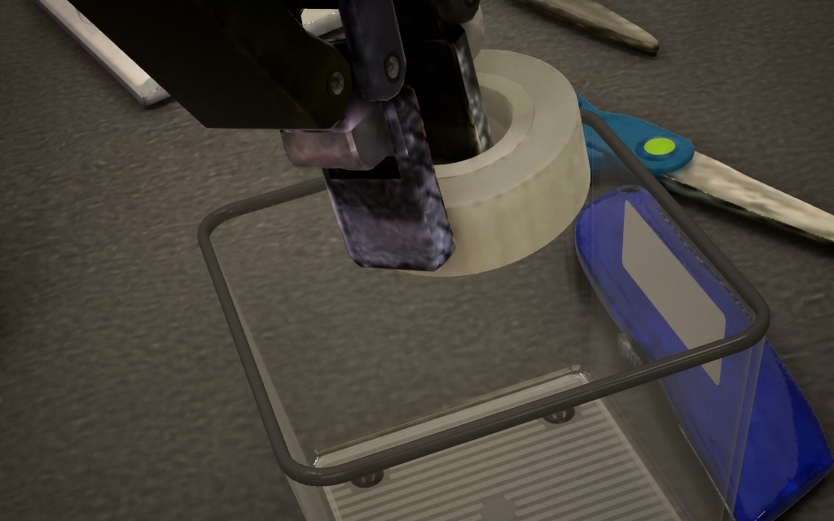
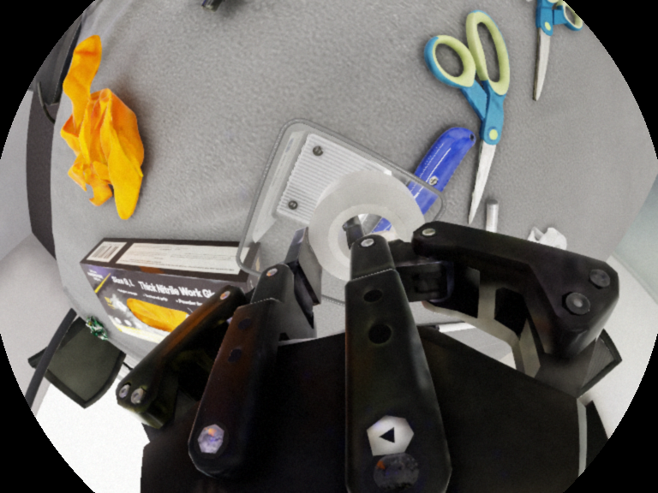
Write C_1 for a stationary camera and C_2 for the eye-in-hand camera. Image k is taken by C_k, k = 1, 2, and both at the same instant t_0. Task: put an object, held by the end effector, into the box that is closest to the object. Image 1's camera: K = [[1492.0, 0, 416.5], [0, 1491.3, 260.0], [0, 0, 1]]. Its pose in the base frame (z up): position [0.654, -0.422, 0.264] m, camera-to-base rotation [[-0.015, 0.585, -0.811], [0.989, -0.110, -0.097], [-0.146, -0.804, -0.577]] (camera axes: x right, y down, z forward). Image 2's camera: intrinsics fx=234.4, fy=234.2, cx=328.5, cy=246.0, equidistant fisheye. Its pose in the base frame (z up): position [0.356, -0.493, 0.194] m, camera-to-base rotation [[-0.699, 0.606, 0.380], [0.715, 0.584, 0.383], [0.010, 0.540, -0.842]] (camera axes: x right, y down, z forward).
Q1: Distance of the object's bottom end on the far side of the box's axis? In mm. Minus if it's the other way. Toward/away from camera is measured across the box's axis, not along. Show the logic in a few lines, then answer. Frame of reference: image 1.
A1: Image 1: leading end at (467, 191), box at (459, 263)
Image 2: leading end at (366, 220), box at (336, 235)
Let g be the gap along the axis, d the offset away from image 1's camera, and s the offset to the right in image 1
s ≈ 4.2 mm
In image 1 it looks 15.2 mm out along the axis: 0.81 g + 0.58 d = 15.2
In image 2 it looks -6.4 mm out along the axis: 0.5 g - 0.62 d + 0.61 s = -6.4
Solving: g = 5.3 mm, d = 18.8 mm
Answer: 18.8
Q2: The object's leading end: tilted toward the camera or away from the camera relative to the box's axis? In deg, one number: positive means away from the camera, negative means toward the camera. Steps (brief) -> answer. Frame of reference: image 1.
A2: If it were straight, the object would be seen about 57° from end-on
It's seen about 51° from end-on
Its back end leans 57 - 51 = 6° toward the camera, so its leading end points away from the camera
Answer: 6
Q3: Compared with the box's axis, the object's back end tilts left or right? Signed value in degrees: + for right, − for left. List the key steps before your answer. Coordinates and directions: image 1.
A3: Leading end at (467, 191)
10 mm back along its center line: (458, 156)
If it were straight, that would be at (461, 153)
The difference has a component of 3.5 px left
At about 4.65 px/mm, that's 3.5 / 4.65 = 0.8 mm
Its back end leans asin(0.8 / 10) = 5° that way, so its leading end points right
Answer: -5
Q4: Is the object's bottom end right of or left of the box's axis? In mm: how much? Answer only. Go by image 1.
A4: right, 4.2 mm
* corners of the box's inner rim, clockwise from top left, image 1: (199, 215), (580, 103), (774, 321), (296, 478)
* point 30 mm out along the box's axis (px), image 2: (339, 268)
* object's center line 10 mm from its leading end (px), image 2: (367, 230)
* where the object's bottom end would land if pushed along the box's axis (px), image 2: (365, 216)
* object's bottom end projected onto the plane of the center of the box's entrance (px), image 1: (470, 211)
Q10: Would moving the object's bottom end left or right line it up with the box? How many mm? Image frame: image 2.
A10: left, 17.4 mm
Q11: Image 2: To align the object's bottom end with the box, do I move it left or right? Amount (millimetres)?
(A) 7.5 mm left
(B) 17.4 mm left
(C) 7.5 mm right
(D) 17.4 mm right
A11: B
